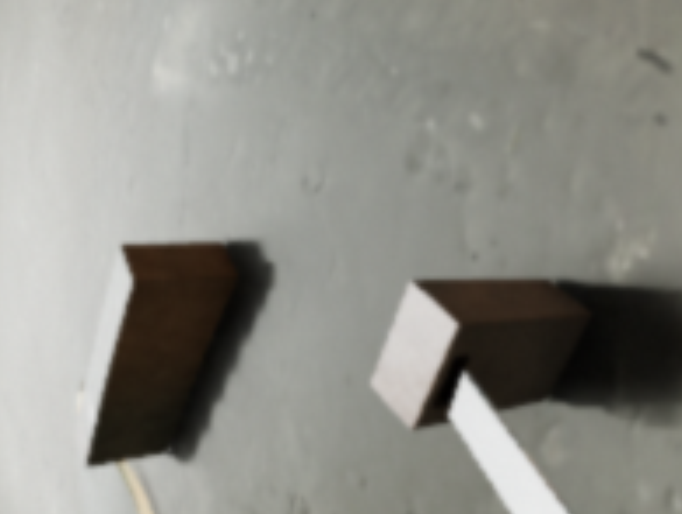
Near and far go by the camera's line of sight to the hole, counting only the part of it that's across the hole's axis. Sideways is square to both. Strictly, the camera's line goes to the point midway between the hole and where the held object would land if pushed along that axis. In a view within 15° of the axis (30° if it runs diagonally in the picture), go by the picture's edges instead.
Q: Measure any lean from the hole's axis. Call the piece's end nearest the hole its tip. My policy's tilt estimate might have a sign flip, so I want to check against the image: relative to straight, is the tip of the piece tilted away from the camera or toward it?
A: The tip is tilted away from the camera.
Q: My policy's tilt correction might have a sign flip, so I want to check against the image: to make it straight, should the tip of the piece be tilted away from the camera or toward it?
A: The tip should be tilted toward the camera.
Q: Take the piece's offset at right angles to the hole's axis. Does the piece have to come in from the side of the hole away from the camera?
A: No
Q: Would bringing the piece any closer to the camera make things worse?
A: Yes
